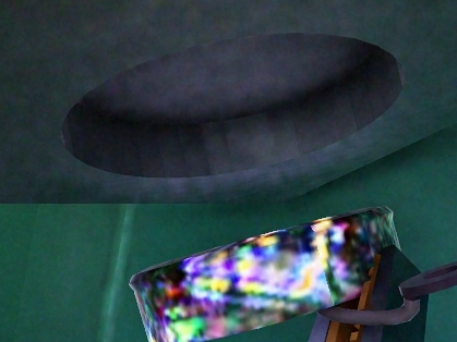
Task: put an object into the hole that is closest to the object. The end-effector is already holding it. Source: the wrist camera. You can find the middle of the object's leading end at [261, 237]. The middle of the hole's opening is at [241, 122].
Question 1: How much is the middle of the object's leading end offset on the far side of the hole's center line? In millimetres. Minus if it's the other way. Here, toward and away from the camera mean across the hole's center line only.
+33.5
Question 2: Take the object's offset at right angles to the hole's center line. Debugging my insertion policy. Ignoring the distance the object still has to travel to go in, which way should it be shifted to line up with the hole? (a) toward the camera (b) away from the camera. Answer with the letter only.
a
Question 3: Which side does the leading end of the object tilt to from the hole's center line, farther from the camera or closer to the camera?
Closer
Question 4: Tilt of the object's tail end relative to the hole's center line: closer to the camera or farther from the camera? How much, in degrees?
Farther, 9.2 degrees
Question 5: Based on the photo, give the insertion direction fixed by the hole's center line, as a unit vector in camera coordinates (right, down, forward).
[-0.23, -0.97, 0.11]
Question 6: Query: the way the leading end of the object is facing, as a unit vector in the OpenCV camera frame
[-0.26, -0.96, -0.06]
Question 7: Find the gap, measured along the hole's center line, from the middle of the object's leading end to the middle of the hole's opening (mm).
21.2 mm
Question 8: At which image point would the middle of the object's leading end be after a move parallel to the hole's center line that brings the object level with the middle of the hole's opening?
[245, 165]
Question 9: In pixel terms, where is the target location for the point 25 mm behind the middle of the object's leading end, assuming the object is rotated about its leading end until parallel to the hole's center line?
[280, 324]
